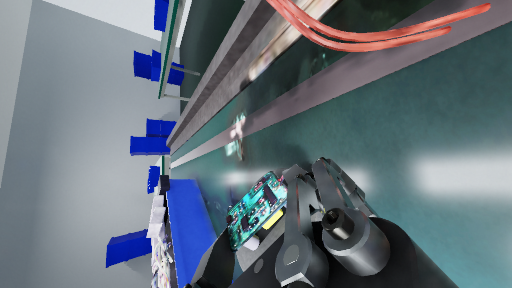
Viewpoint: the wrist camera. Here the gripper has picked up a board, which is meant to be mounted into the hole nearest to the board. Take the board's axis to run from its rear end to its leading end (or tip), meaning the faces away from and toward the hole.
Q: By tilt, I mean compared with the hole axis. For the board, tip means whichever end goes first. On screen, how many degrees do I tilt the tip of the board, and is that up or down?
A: 8°, up

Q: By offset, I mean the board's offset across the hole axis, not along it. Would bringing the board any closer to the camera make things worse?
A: Yes

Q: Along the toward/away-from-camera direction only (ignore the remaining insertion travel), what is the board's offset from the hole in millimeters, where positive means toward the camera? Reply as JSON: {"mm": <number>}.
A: {"mm": 11.3}
